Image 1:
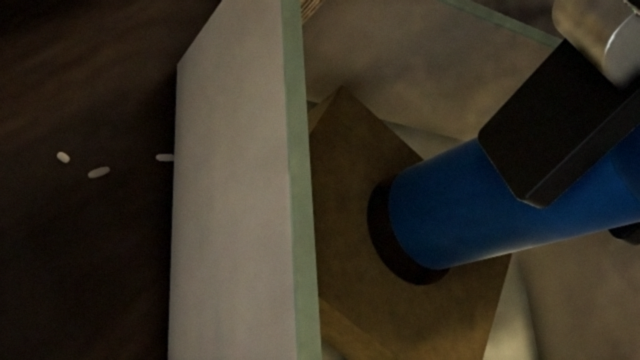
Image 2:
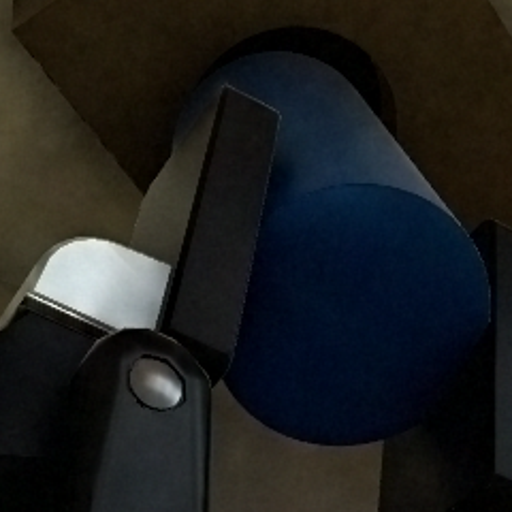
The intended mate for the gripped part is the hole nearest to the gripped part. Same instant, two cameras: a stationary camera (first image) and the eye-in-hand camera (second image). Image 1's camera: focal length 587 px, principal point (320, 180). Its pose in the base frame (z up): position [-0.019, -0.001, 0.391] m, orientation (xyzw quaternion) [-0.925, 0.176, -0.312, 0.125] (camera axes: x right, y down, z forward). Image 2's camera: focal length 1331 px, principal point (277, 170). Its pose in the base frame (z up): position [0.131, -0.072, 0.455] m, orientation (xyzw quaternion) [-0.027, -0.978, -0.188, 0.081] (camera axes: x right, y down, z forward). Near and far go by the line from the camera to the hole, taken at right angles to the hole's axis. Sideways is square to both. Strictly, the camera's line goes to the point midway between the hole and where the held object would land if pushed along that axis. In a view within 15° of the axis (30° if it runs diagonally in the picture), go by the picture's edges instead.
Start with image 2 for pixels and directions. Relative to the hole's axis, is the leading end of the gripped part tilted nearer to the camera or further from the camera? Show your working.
If it were straight, the gripped part would be seen about 23° from end-on
It's seen about 19° from end-on
Its tail end leans 23 - 19 = 4° nearer to the camera, so its leading end points further from the camera
Answer: Further
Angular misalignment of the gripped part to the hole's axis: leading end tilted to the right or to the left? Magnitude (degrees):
0°
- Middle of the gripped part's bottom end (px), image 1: (428, 216)
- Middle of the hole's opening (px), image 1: (413, 228)
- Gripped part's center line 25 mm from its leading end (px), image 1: (501, 191)
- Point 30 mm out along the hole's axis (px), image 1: (495, 193)
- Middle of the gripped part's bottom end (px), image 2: (273, 150)
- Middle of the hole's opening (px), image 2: (291, 131)
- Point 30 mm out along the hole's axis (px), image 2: (333, 211)
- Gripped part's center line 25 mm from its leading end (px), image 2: (300, 208)
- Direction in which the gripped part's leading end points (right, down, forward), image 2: [-0.14, -0.31, 0.94]
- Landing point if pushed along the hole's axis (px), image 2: (269, 141)
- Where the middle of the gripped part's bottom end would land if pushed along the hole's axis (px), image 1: (419, 220)
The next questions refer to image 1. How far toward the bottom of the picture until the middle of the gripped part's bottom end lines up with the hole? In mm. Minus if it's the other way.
1.3
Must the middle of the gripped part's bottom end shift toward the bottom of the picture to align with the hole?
Yes
